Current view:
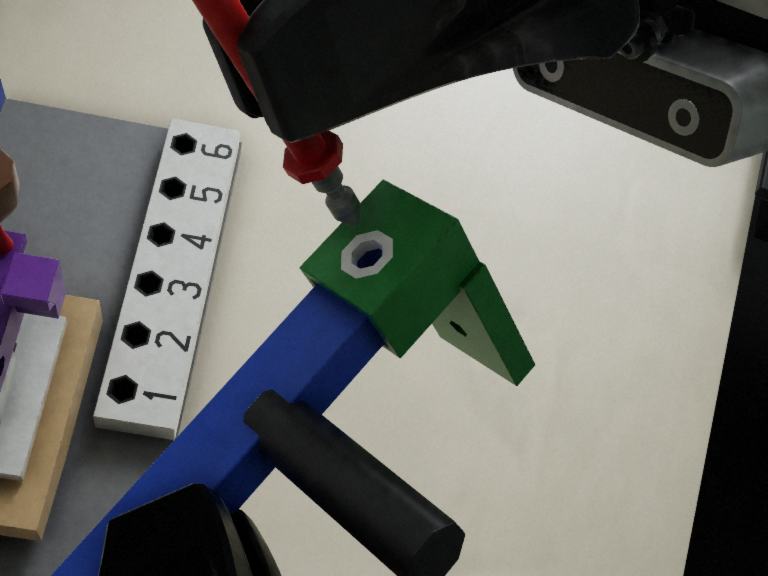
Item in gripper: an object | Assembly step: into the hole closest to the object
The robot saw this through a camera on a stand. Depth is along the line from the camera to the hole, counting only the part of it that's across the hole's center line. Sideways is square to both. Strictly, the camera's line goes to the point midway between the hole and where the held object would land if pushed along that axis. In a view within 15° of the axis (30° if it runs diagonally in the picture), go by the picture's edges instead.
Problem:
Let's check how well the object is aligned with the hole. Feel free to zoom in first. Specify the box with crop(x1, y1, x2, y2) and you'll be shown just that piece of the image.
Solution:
crop(220, 120, 430, 330)
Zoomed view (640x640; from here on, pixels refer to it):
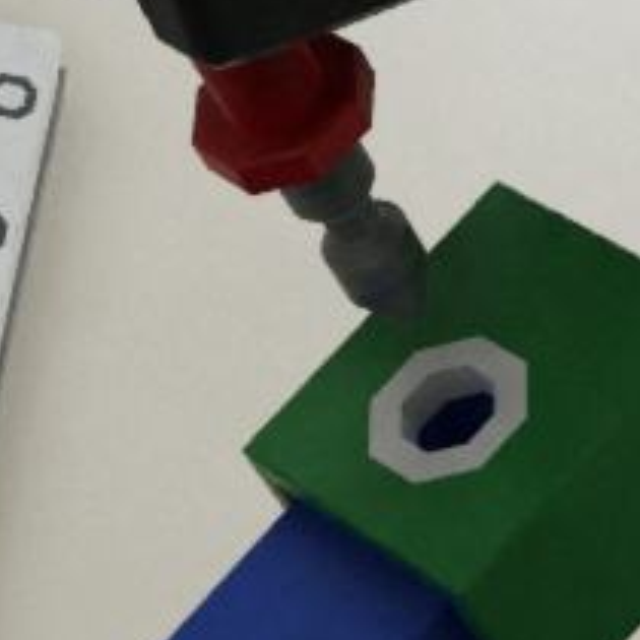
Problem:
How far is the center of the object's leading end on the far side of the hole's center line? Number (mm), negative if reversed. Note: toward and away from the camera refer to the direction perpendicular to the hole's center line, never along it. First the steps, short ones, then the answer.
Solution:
Leading end at (407, 305), hole at (448, 409)
Gap along the axis ≈ 2.9 mm
Pushed straight in, it lands at (423, 332)
Its miss has a component of 78.2 px to the far side
Scale that way ≈ 10.81 px/mm
Offset = 78.2 / 10.81 = 7.2 mm
Answer: 7.2
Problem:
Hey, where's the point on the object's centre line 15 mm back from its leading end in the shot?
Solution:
(316, 160)
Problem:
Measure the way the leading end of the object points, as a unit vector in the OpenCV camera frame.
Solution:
[0.36, 0.56, 0.75]
